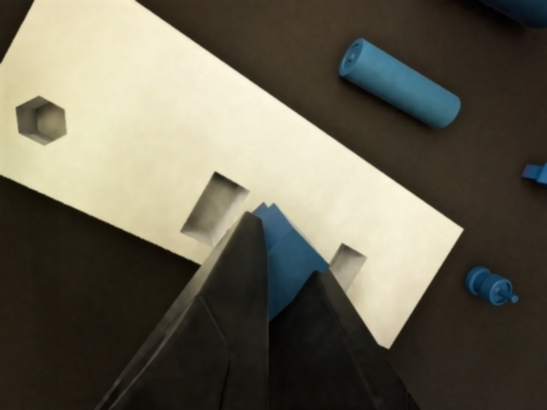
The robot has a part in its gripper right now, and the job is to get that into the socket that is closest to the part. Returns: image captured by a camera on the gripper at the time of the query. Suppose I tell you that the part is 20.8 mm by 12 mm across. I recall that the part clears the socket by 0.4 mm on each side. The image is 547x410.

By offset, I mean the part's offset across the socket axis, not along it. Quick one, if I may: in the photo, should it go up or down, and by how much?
Up, 1.3 mm

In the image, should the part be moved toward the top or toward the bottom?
Top

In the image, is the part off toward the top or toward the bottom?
Bottom

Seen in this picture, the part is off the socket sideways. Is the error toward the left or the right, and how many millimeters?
Toward the right, 6.5 mm

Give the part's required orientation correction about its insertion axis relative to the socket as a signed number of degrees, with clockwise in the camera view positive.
-16°

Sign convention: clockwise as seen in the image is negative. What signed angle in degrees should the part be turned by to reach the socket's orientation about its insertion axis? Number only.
16

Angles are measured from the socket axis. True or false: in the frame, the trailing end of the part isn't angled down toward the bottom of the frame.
False

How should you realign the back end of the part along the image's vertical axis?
Tilt it up

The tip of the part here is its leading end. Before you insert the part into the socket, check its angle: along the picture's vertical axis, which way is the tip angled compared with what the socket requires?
Up

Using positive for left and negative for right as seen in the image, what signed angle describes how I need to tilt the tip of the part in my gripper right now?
4°
